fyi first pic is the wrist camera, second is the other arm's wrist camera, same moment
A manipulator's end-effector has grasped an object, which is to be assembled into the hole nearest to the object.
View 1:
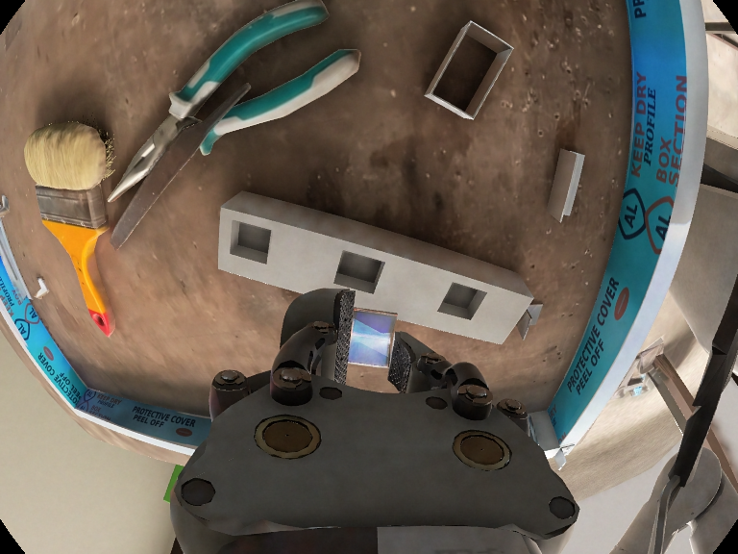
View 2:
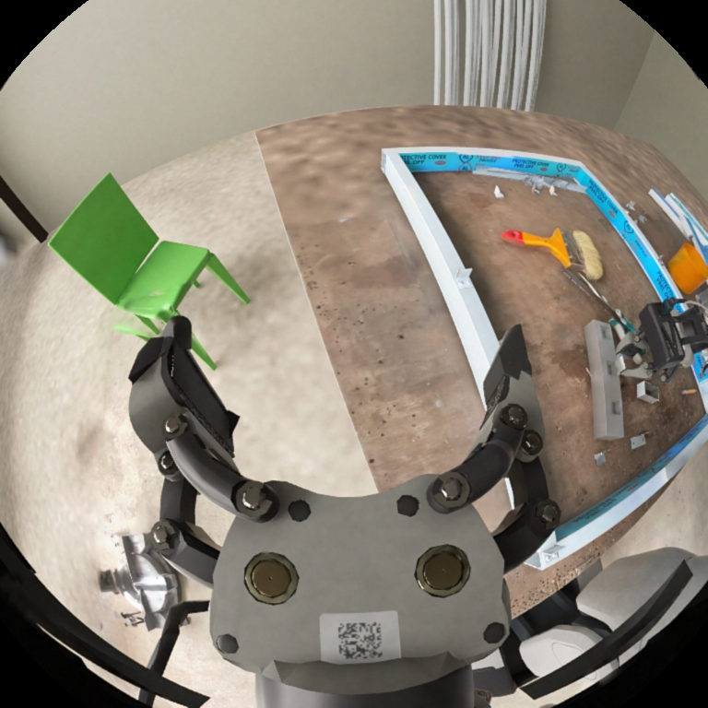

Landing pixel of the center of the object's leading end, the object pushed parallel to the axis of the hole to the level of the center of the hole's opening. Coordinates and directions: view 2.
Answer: (608, 374)
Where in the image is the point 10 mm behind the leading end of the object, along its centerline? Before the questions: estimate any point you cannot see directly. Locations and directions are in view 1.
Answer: (371, 339)
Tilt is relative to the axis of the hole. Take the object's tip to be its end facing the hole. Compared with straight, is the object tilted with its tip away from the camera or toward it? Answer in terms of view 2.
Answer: It's tilted with its tip away from the camera.
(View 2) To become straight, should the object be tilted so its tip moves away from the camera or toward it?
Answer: It should be tilted so its tip moves toward the camera.
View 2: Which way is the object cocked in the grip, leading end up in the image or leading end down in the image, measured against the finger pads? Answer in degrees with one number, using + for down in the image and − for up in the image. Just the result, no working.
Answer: +1
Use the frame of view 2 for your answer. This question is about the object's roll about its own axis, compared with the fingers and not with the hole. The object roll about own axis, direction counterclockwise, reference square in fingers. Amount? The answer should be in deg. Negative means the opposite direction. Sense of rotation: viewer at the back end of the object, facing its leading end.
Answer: -2
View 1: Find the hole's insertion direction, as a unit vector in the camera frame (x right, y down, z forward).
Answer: [0.05, -0.53, 0.85]
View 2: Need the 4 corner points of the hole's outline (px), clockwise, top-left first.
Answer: (606, 359), (615, 362), (616, 375), (607, 373)
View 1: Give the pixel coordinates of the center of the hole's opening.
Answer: (358, 273)
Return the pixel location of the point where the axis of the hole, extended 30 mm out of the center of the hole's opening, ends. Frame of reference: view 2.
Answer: (623, 360)
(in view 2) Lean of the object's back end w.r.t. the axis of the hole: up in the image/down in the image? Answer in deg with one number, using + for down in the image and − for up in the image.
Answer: -1
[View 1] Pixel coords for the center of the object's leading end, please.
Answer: (372, 324)
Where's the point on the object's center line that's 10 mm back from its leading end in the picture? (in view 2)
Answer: (623, 365)
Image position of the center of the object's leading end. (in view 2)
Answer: (619, 367)
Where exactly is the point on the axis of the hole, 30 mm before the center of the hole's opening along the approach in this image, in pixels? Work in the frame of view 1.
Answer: (353, 306)
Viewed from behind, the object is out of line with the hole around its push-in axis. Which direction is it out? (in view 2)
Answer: Counterclockwise
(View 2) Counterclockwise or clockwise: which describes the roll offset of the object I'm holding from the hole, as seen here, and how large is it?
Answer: Counterclockwise, 8°.
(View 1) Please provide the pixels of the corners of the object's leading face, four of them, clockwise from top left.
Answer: (353, 306), (397, 313), (390, 340), (349, 334)
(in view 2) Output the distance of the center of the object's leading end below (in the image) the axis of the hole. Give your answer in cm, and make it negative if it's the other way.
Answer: +0.64
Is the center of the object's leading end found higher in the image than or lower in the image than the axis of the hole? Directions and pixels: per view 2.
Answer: lower
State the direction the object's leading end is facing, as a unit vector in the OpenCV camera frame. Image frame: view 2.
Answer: [0.09, 0.40, 0.91]
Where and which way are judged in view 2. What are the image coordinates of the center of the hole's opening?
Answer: (611, 367)
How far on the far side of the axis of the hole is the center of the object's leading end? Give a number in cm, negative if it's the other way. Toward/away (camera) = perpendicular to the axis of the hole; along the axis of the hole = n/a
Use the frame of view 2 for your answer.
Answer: -1.40
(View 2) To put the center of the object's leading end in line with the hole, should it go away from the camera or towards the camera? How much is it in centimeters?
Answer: away, 1.40 cm
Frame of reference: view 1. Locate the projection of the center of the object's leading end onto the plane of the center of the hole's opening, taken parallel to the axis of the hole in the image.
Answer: (374, 292)
